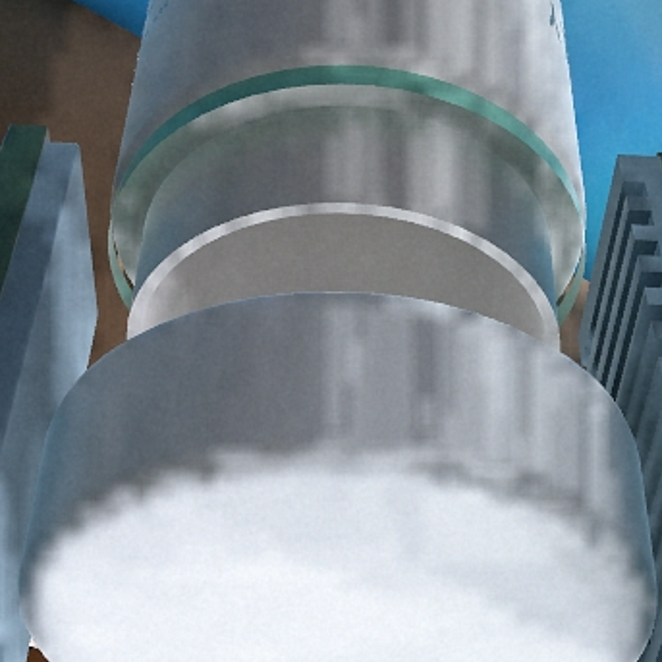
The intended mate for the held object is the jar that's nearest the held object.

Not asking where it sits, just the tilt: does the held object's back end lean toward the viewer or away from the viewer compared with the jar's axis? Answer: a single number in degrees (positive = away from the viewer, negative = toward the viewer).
1
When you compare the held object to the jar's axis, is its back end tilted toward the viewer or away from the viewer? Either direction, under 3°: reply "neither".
neither
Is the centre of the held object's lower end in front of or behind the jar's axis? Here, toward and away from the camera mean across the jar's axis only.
In front
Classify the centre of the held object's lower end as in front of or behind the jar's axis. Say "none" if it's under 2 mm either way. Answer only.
In front
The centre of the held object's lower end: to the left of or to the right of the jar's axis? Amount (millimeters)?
Right, 0.2 mm
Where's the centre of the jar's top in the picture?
(342, 357)
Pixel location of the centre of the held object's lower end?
(341, 473)
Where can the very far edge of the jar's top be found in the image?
(338, 481)
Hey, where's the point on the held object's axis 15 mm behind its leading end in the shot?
(336, 632)
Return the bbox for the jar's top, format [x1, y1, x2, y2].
[129, 202, 559, 480]
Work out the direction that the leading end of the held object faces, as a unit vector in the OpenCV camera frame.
[0.02, -0.75, 0.66]
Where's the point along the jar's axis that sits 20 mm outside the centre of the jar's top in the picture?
(336, 529)
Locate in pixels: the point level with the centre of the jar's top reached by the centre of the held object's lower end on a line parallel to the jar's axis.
(347, 307)
